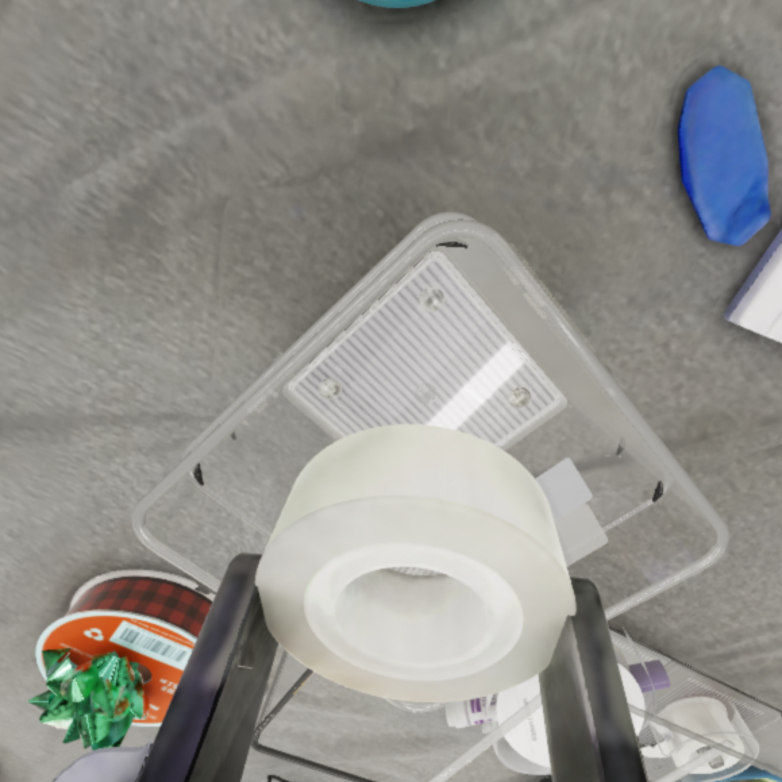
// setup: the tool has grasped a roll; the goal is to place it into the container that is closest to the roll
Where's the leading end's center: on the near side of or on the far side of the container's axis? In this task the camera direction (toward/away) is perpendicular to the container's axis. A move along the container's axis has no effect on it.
near side

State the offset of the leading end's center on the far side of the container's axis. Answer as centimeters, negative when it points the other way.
-0.7

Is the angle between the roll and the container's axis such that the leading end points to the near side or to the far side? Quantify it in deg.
4° to the near side

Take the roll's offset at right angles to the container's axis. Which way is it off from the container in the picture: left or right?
Left

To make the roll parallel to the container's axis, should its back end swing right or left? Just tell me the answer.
right

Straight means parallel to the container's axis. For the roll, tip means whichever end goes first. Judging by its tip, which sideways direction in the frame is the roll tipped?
Right
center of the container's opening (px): [435, 538]
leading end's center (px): [417, 532]
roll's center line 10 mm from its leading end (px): [414, 574]
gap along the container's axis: 0.5 cm
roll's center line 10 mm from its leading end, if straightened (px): [418, 572]
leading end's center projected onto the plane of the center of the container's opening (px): [417, 513]
